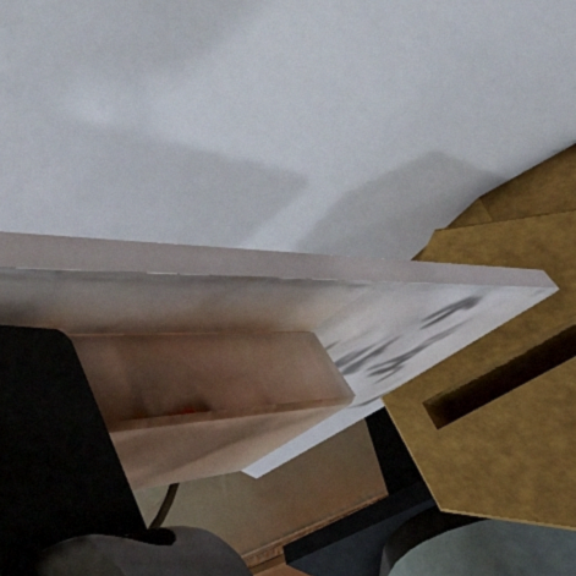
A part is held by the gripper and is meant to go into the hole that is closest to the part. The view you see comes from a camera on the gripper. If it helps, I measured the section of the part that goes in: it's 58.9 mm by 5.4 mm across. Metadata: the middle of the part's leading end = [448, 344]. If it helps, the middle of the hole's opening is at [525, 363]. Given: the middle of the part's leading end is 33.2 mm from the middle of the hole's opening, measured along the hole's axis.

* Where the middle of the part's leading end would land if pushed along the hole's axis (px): [517, 362]
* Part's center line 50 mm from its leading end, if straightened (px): [323, 309]
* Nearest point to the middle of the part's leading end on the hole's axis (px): [456, 344]
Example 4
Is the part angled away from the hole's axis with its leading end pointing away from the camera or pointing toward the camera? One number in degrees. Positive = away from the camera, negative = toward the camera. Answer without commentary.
10.2
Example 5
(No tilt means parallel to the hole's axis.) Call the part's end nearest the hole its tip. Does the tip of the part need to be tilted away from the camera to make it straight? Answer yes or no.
no
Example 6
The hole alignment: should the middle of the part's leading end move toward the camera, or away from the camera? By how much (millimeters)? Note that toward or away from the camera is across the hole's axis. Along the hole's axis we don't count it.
Toward, 1.9 mm
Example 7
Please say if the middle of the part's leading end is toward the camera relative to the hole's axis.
No
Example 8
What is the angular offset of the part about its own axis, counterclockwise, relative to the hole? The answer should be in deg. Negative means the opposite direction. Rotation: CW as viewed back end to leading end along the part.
0.5
